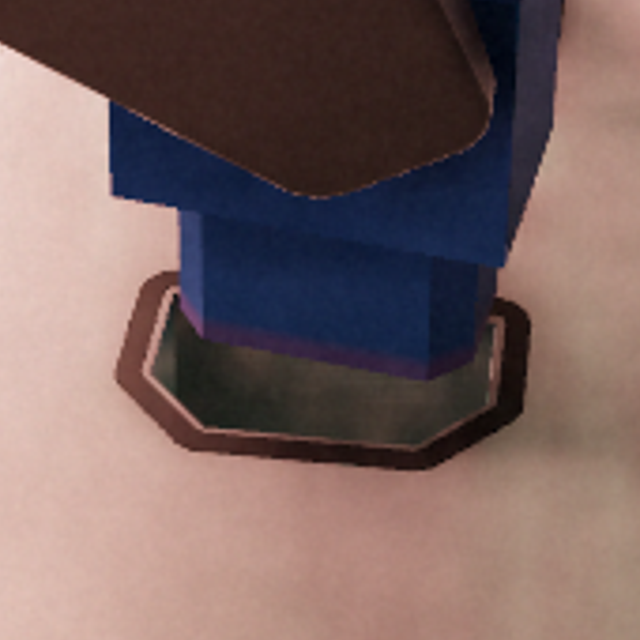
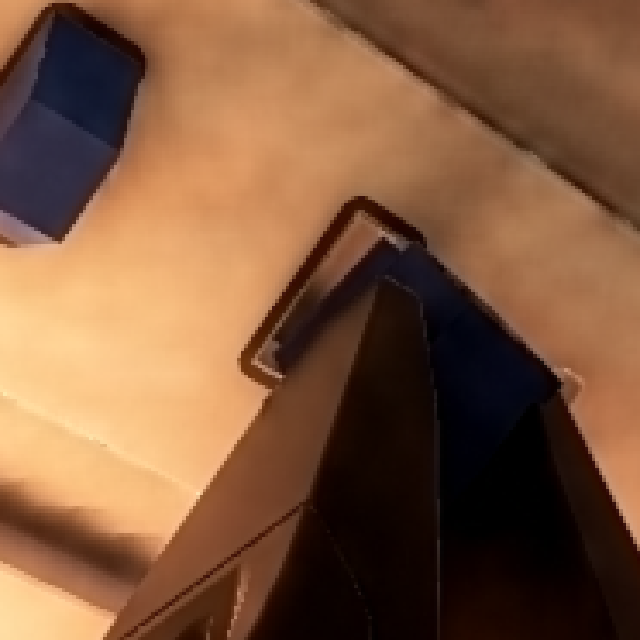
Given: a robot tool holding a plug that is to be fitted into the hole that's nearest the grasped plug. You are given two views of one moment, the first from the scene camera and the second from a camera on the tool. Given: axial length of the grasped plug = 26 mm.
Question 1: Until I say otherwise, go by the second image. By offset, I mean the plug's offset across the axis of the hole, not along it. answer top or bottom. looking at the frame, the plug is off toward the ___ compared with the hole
top
